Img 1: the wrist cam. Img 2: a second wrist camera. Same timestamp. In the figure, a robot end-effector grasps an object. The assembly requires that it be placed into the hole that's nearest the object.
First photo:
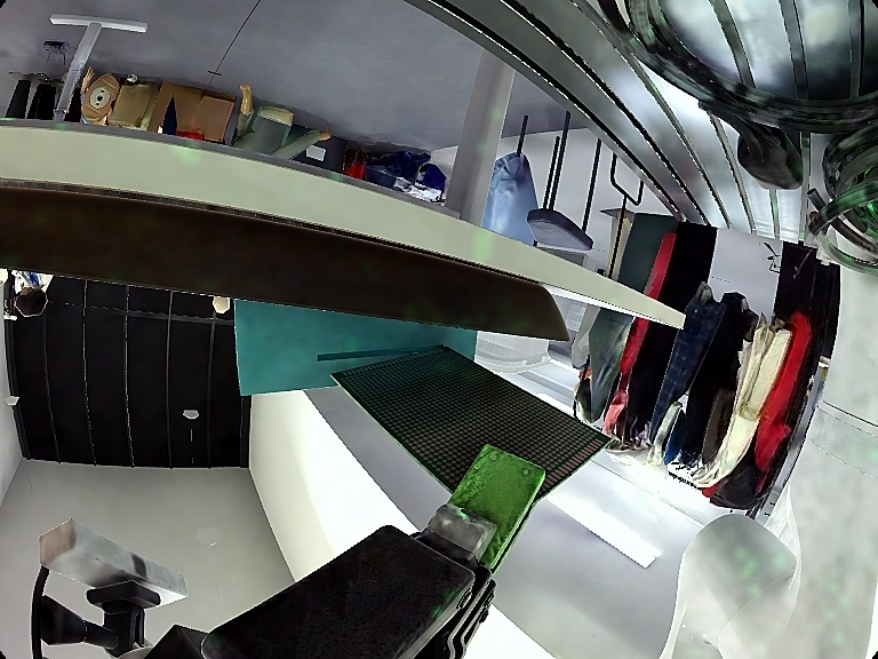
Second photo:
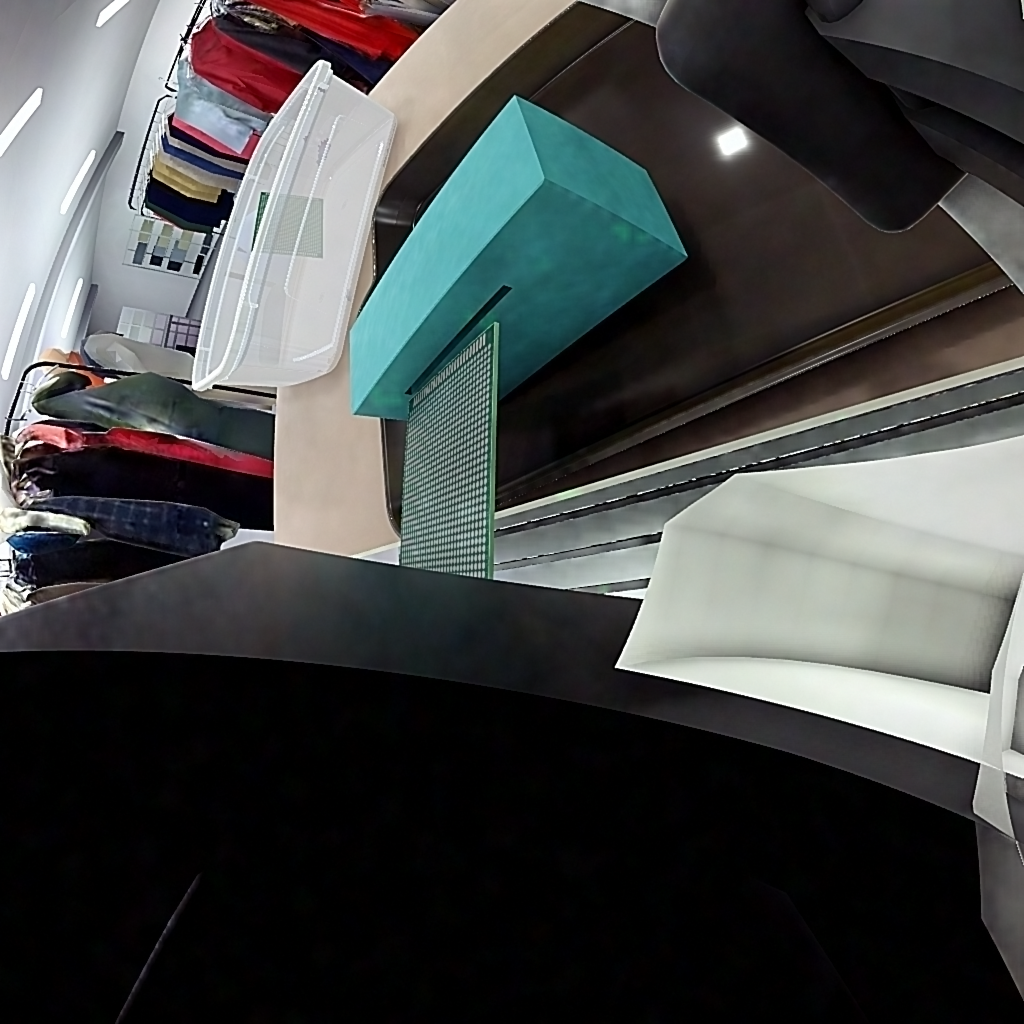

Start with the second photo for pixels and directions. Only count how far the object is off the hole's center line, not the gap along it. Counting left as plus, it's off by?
2.5 mm
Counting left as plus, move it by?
-2.5 mm
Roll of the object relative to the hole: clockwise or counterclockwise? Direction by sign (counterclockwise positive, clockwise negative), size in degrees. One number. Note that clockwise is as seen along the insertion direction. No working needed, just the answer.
4
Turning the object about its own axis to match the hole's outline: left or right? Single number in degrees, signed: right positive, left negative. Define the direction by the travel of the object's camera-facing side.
4
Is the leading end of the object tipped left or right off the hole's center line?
right
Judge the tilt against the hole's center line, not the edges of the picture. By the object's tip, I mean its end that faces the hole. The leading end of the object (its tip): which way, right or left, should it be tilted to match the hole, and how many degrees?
Left, 9°
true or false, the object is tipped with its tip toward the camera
true
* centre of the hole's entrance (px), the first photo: (384, 352)
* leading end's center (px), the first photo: (393, 359)
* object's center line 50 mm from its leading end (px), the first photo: (449, 399)
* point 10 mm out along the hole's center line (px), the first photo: (391, 357)
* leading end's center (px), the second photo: (446, 367)
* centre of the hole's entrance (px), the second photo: (450, 347)
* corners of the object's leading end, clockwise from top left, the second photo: (409, 400), (494, 321), (498, 322), (412, 400)
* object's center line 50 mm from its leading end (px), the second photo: (439, 490)
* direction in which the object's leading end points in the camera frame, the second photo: [0.01, -0.99, 0.17]
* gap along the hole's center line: 9.0 mm
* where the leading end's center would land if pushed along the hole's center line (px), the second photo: (444, 348)
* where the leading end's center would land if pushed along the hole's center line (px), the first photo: (387, 355)
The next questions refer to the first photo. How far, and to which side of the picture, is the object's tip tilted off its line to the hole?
8° to the left
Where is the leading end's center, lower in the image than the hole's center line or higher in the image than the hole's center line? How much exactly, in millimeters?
lower, 2.0 mm
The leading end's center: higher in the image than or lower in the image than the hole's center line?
lower
